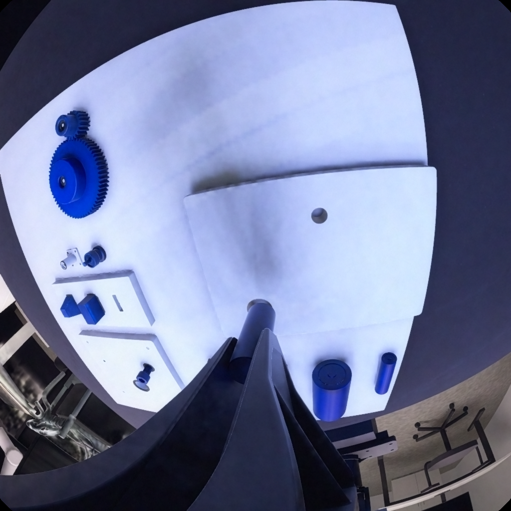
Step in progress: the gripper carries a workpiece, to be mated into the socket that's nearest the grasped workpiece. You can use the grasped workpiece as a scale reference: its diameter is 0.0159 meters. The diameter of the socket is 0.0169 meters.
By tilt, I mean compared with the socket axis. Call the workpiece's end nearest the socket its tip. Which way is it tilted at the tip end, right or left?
right
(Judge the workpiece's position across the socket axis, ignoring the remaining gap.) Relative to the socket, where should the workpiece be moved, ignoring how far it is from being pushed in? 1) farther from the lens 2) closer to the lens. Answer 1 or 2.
1
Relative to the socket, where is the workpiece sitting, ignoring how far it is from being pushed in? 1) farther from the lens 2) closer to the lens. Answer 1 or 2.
2
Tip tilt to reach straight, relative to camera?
9° toward the camera.
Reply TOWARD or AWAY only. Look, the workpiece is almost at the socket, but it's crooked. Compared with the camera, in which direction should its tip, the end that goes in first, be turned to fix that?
TOWARD
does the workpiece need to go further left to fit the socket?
yes
